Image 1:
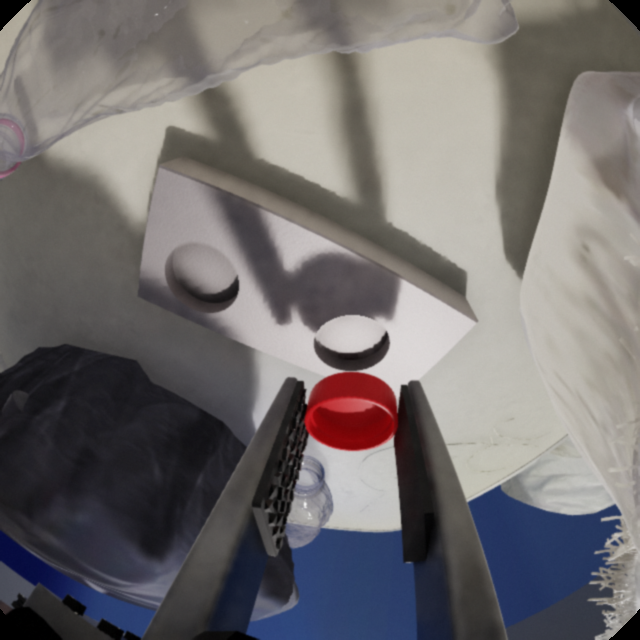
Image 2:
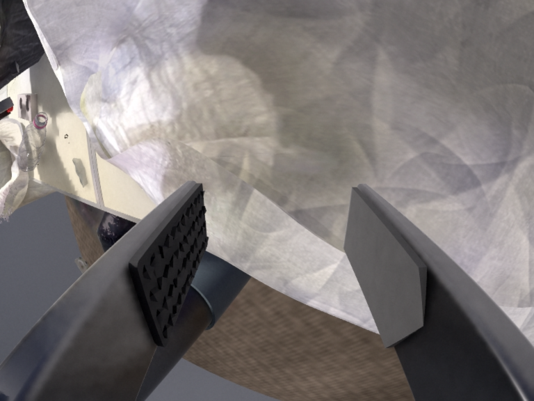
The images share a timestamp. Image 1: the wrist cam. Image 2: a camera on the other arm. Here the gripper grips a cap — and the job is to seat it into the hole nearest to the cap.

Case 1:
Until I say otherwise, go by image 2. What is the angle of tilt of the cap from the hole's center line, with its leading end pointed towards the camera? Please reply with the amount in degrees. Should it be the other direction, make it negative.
-5
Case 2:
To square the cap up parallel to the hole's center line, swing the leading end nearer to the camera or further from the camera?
nearer
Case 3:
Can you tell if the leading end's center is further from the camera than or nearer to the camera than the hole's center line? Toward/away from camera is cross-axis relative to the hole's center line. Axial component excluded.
further
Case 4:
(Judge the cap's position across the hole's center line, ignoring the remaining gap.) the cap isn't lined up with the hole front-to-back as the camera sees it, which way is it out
back, away from the camera
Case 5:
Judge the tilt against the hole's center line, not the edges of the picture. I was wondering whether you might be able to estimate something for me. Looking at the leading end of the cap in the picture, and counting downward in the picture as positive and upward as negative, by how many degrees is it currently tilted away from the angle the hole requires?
-3°
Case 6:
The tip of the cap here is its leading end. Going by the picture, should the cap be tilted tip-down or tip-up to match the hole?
tip-down
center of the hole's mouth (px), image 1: (351, 345)
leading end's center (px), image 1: (352, 401)
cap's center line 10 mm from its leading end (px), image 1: (351, 424)
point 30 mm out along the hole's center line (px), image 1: (352, 406)
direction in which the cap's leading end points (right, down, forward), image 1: [0.13, -0.55, 0.83]
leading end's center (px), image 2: (11, 105)
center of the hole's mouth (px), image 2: (21, 103)
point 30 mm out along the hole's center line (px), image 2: (10, 106)
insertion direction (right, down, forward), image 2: [0.38, -0.34, 0.86]
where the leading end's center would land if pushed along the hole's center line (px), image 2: (20, 103)
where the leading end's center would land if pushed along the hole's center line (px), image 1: (351, 349)
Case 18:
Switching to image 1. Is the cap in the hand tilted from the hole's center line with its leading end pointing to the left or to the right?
right
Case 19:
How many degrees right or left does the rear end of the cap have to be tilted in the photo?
3° right.
